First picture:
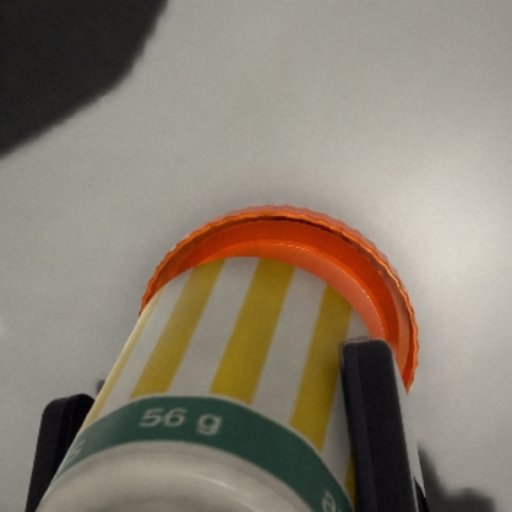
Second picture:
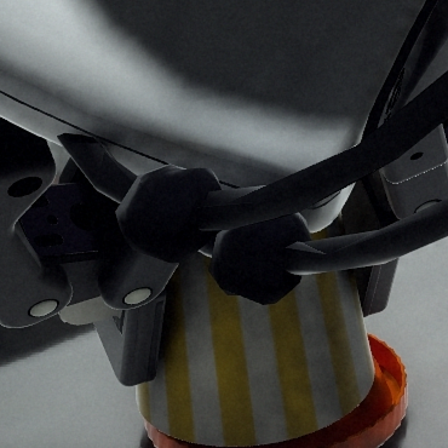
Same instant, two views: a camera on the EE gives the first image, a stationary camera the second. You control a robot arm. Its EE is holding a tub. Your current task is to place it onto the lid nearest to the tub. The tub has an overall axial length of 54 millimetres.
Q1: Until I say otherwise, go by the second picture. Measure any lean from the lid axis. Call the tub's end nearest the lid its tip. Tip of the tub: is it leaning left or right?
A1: Right.
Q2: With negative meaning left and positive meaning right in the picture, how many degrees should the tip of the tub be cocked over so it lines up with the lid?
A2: -2°
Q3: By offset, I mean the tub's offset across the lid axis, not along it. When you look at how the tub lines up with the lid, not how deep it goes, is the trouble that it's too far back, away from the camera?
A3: No
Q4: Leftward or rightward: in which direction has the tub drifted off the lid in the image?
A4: Leftward
